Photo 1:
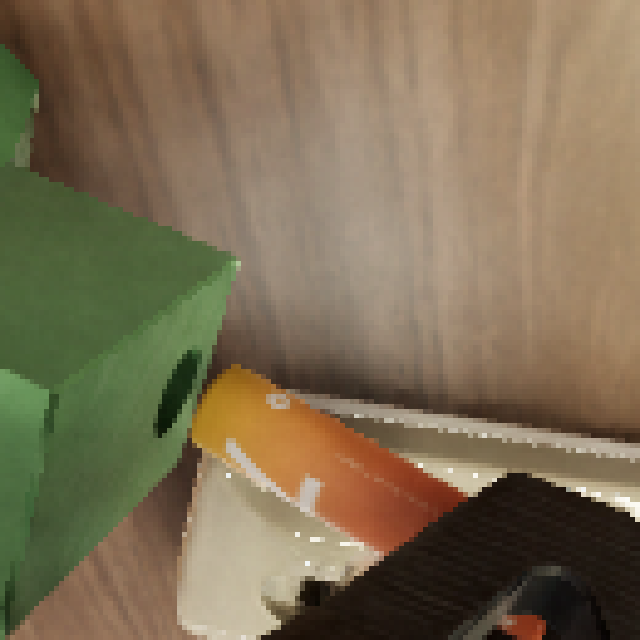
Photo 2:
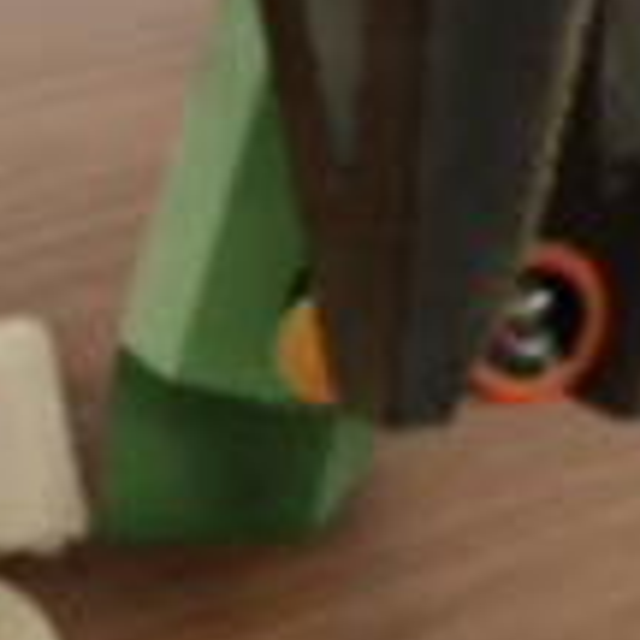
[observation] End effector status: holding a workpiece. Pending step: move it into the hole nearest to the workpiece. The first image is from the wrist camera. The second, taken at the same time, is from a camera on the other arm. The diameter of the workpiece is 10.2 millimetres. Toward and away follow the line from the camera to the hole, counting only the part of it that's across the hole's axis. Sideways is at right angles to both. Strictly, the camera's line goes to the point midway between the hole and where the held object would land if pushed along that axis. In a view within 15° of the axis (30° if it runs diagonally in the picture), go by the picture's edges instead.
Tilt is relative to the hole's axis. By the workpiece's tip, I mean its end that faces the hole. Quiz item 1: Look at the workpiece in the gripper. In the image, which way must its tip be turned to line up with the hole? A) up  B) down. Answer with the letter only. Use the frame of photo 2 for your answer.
A

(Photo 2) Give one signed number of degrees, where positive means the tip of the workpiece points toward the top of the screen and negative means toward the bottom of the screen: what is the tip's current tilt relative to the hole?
-9

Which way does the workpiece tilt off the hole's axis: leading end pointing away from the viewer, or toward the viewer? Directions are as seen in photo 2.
Away

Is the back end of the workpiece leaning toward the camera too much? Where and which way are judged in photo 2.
Yes

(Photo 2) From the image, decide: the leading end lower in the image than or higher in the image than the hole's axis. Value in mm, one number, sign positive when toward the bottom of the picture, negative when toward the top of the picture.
+3.3

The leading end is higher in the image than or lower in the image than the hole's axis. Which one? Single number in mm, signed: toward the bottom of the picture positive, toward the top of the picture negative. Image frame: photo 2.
+3.3
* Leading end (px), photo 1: (214, 403)
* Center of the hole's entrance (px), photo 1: (177, 391)
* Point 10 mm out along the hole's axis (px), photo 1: (260, 428)
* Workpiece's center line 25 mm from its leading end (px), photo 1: (408, 516)
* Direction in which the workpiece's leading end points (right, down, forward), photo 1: [-0.82, -0.49, 0.29]
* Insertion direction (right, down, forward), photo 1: [-0.90, -0.41, 0.17]
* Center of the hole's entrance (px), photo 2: (340, 309)
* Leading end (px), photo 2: (328, 346)
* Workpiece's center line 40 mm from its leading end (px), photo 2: (513, 326)
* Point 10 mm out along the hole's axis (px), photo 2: (374, 322)
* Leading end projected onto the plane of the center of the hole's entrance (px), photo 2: (317, 341)
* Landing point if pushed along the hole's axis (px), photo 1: (185, 391)
